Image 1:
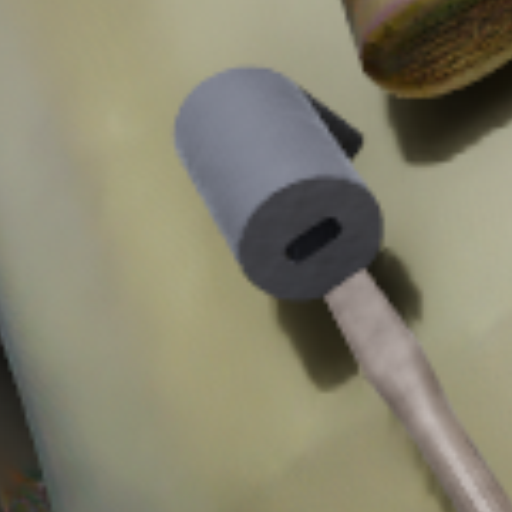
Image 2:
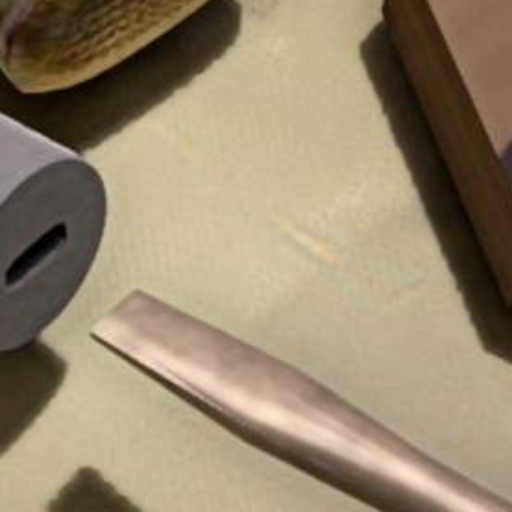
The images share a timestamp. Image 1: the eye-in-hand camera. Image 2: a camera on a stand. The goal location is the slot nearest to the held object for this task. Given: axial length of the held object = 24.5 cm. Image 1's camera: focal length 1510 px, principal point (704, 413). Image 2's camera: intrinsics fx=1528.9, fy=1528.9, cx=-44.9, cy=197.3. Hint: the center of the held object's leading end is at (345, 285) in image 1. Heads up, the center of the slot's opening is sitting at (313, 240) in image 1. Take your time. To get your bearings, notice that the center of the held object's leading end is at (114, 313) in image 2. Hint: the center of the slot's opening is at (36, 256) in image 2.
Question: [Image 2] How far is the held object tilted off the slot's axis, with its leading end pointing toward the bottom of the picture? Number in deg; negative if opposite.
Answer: +1
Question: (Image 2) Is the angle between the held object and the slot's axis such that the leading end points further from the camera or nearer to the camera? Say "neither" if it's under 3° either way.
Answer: neither
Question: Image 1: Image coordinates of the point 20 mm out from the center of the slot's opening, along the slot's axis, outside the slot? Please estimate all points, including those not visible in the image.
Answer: (364, 323)
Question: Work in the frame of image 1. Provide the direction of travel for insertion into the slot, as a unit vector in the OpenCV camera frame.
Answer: [-0.50, -0.62, 0.61]
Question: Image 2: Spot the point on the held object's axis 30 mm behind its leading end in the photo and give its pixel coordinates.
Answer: (391, 475)
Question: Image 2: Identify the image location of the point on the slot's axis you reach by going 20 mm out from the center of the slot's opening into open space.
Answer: (201, 354)
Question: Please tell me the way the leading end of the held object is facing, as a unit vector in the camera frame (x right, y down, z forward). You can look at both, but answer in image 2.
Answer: [-0.70, -0.40, 0.59]
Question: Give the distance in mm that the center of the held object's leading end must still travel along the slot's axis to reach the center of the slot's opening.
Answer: 9 mm
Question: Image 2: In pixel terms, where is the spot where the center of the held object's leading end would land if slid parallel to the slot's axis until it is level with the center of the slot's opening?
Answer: (41, 269)
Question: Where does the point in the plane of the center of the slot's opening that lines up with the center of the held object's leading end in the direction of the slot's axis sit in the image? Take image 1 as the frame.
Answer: (322, 247)
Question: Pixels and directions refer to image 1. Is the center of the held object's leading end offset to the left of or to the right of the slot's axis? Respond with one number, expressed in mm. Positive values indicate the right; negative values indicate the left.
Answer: +1
